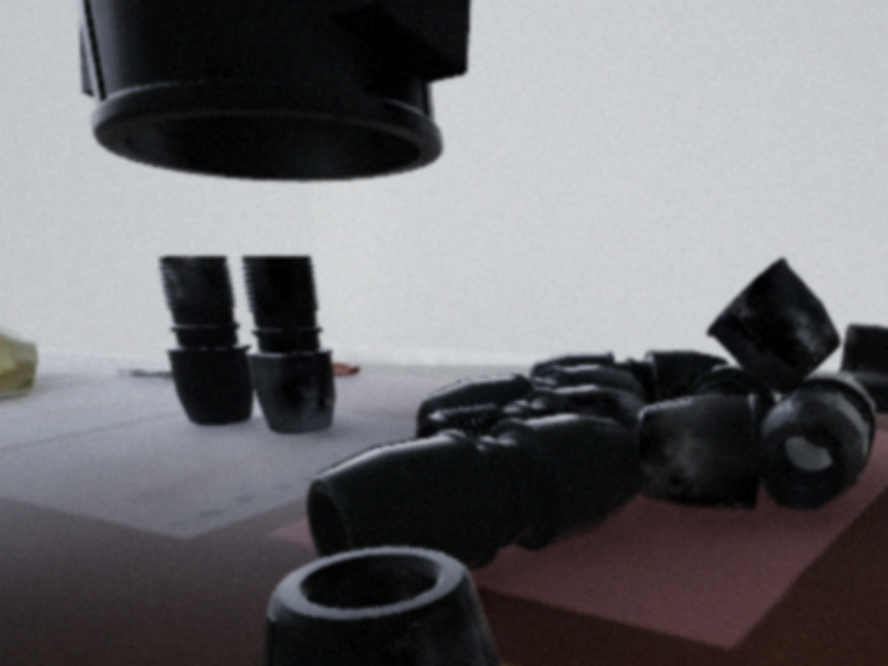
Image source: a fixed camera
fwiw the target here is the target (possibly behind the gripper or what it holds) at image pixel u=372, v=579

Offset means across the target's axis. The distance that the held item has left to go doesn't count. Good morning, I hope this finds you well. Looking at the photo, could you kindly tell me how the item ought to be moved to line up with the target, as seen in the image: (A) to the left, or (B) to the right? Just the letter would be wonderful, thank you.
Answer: B

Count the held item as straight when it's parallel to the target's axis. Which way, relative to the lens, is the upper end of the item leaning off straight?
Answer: Away from the lens
